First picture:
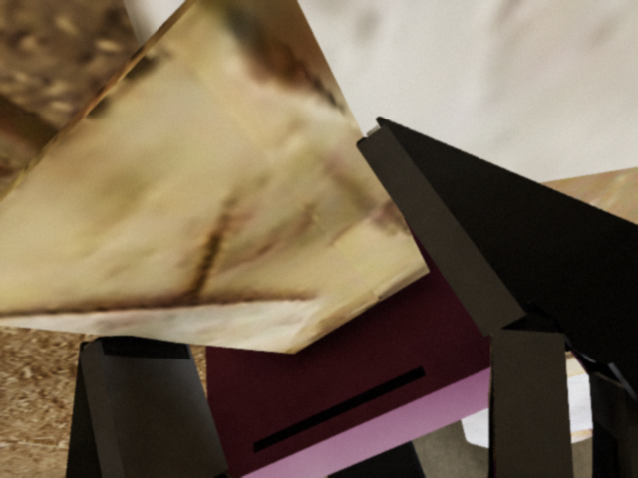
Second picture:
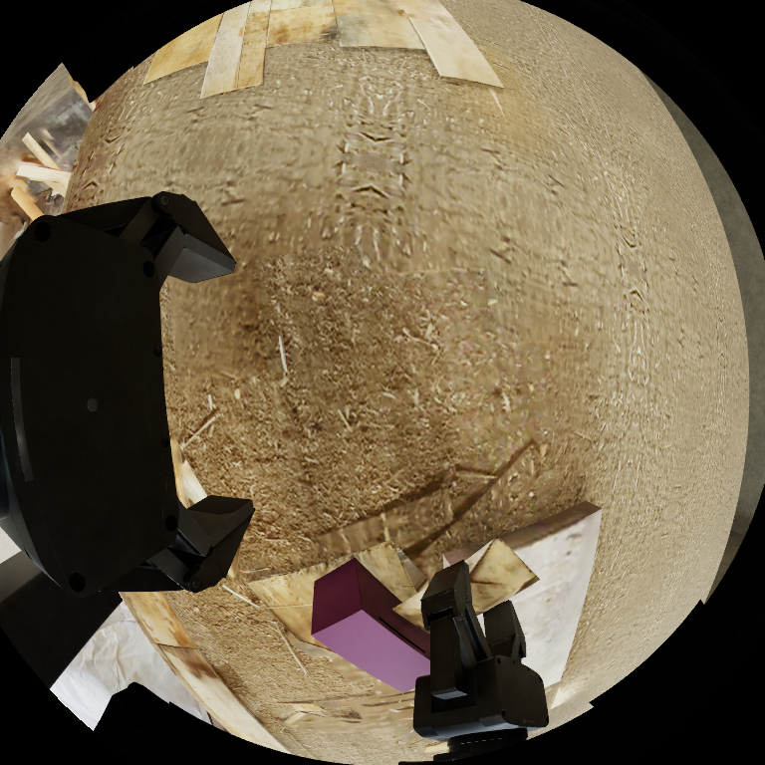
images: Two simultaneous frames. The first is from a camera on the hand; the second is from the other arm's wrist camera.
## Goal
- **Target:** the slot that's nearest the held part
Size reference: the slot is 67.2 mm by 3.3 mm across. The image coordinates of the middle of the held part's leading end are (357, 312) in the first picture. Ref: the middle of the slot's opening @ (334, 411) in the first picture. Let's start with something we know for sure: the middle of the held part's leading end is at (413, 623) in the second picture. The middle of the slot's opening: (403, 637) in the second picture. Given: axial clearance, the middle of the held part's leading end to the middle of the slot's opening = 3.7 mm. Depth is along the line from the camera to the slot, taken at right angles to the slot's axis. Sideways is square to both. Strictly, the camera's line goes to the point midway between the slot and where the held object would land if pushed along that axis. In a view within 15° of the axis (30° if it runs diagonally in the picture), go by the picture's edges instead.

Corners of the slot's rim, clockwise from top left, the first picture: (252, 443), (421, 365), (426, 375), (253, 453)
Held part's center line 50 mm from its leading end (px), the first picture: (283, 275)
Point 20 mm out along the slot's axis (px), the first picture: (305, 398)
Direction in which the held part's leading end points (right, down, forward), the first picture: [0.48, 0.36, 0.80]
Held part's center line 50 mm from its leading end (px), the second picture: (462, 598)
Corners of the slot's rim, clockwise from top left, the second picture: (378, 615), (425, 651), (426, 654), (378, 618)
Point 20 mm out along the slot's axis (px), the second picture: (425, 624)
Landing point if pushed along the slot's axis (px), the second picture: (410, 625)
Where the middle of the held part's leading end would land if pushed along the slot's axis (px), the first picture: (361, 316)
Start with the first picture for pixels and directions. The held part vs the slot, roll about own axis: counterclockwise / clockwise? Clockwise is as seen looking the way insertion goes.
Counterclockwise
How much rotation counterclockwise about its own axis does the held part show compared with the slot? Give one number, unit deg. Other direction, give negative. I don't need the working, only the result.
2
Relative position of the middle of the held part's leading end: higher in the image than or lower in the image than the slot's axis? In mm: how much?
Higher, 32.4 mm
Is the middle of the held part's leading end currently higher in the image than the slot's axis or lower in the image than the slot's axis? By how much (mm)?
Higher, 32.4 mm
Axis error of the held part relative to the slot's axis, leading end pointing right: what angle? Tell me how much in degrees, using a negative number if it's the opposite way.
2
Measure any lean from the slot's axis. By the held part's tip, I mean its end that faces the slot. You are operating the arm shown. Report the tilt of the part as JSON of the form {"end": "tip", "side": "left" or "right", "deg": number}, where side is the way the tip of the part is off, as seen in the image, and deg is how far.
{"end": "tip", "side": "right", "deg": 2}
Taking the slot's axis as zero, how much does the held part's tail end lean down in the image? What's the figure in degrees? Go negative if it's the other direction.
12
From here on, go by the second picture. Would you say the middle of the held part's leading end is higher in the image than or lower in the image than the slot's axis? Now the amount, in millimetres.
Higher, 6.1 mm
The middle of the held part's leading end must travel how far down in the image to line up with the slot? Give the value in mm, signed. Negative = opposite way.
6.1
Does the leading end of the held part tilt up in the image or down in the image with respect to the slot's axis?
Up
